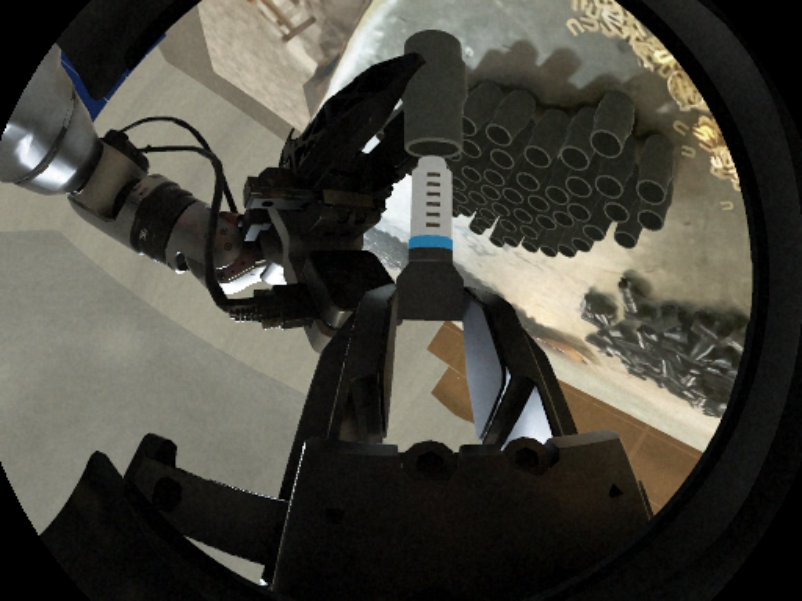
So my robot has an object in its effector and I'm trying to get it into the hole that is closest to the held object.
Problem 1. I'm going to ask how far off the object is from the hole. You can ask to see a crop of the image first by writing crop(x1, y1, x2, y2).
crop(300, 60, 530, 290)
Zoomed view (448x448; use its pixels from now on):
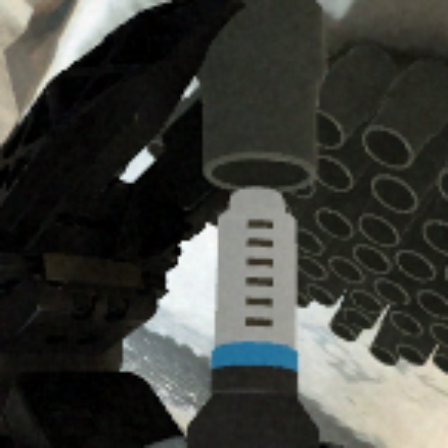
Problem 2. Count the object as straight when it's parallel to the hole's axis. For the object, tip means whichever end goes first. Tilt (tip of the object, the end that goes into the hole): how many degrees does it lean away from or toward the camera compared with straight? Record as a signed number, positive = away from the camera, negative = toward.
8°
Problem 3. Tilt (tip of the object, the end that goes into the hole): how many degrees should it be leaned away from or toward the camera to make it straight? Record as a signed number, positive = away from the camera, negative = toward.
-8°
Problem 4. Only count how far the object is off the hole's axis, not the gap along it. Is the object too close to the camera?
No.
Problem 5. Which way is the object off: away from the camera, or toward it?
away
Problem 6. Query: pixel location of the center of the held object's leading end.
(257, 198)
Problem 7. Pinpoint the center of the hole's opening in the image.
(260, 176)
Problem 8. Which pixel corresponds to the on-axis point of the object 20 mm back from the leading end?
(256, 296)
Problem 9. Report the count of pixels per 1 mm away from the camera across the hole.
1.8
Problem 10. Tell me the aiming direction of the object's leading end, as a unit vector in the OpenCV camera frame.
[0.03, -1.00, -0.01]
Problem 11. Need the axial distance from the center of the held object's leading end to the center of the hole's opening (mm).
3.4 mm
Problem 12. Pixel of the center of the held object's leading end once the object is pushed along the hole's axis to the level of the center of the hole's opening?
(257, 182)
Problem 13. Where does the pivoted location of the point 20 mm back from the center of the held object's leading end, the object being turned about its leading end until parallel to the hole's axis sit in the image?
(255, 300)
